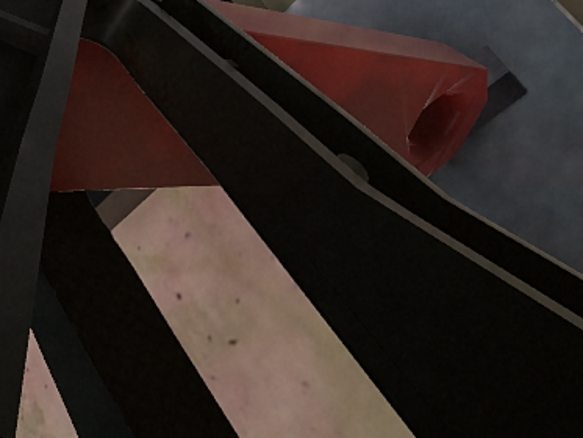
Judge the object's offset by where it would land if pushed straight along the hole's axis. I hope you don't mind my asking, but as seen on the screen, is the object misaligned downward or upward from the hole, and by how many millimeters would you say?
Downward, 0.7 mm
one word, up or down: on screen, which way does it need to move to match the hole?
up
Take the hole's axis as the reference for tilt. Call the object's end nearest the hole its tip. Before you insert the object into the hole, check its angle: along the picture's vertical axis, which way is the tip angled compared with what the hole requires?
Up
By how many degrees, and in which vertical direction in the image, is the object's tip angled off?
2° up
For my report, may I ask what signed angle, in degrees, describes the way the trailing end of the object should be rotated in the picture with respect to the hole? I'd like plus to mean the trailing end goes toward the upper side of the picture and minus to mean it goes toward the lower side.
+2°
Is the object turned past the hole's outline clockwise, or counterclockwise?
counterclockwise
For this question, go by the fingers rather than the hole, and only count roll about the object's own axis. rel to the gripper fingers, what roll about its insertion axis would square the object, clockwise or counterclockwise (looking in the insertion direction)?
clockwise
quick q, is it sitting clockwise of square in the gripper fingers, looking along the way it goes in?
no
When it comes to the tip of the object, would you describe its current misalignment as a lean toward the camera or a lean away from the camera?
Toward
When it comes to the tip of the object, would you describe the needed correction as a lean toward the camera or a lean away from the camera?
Away
